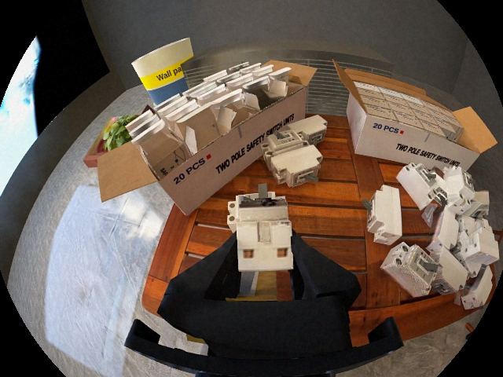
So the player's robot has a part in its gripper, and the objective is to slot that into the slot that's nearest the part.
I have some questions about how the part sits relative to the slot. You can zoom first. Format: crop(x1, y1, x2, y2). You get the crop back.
crop(140, 117, 400, 377)
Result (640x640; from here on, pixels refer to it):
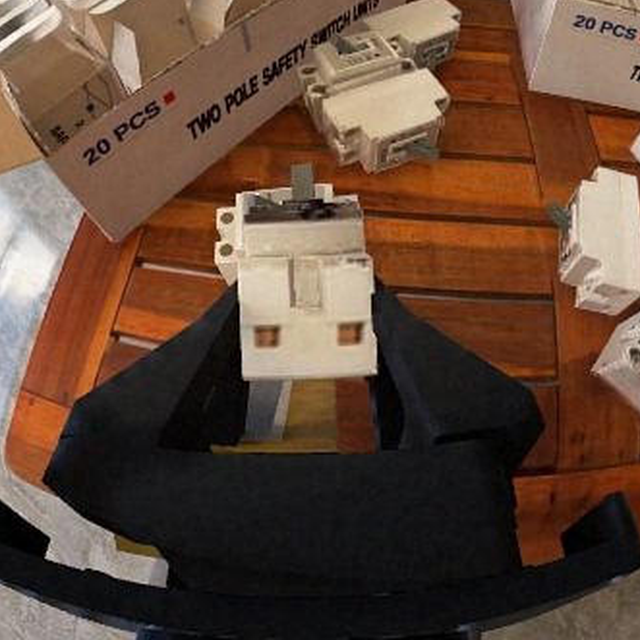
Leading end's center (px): (311, 342)
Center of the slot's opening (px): (235, 392)
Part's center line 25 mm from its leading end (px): (308, 273)
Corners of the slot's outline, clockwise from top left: (150, 424), (213, 368), (291, 368), (270, 430)
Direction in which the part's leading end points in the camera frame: [0.06, 0.99, -0.11]
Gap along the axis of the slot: 21 mm
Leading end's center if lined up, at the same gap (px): (232, 340)
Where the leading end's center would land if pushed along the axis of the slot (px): (313, 397)

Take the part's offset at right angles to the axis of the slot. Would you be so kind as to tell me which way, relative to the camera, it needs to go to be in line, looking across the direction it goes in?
Away from the camera

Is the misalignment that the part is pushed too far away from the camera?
No

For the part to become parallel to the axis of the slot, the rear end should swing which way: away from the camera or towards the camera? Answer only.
Away

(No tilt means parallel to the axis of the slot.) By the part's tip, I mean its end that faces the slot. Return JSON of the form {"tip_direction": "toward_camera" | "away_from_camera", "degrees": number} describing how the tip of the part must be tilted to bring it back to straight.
{"tip_direction": "toward_camera", "degrees": 4.8}
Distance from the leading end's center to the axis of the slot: 30 mm
